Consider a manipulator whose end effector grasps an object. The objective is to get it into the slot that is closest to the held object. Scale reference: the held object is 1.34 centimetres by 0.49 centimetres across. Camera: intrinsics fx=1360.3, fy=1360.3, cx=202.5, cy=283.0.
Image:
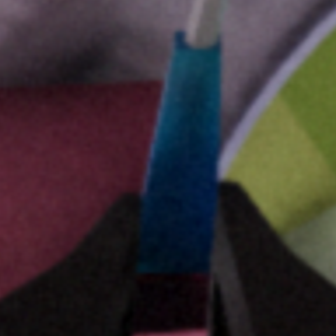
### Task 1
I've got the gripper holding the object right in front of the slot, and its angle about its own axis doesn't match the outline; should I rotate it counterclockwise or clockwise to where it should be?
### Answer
Rotate it 12° counterclockwise.

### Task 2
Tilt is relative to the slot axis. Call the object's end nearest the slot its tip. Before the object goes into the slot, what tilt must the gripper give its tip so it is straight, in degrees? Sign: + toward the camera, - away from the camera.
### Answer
-13°

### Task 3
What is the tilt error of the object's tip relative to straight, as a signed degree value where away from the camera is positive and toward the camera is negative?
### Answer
-13°

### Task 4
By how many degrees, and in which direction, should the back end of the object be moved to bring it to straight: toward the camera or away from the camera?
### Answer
13°, toward the camera

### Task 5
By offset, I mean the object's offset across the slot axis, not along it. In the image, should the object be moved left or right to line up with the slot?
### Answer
Left

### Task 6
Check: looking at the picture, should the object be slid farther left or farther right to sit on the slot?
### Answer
Farther left

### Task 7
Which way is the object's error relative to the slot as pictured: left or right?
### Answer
Right
